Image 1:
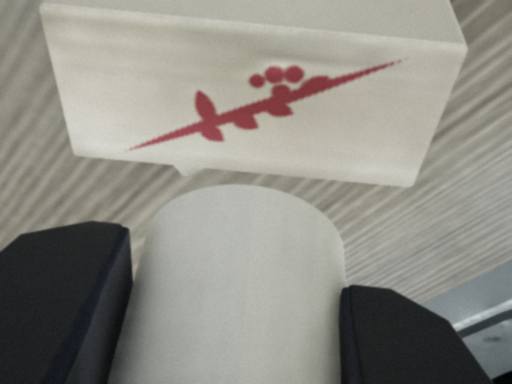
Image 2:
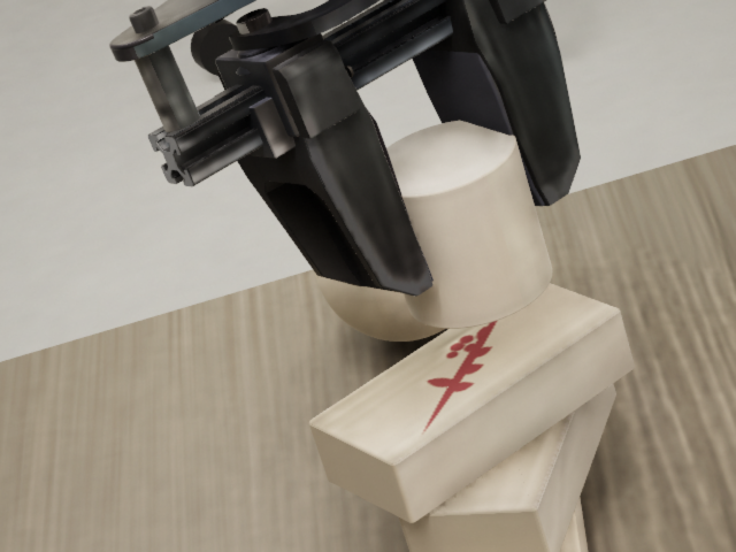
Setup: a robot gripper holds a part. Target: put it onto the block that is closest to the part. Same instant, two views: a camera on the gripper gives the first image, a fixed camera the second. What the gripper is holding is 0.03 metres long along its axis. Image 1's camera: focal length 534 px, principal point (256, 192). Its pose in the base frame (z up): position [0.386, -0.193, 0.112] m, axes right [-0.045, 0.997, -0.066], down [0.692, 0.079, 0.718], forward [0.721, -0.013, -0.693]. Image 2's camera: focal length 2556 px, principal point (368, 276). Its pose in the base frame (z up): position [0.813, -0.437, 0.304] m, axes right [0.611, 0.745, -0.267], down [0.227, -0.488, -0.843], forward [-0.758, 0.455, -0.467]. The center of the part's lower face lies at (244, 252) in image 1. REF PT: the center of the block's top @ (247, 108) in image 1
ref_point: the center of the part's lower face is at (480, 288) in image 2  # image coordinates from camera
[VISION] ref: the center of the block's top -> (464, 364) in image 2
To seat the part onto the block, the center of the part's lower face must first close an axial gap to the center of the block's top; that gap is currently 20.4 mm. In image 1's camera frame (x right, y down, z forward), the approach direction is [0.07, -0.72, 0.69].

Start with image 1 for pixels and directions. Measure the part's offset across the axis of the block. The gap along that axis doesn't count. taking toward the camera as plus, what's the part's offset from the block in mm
-10.9 mm

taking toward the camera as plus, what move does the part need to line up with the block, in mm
+10.9 mm
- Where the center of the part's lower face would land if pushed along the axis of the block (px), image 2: (505, 374)
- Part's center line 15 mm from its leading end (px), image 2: (460, 222)
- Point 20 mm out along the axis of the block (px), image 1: (236, 199)
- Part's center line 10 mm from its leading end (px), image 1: (238, 311)
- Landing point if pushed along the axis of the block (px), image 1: (253, 159)
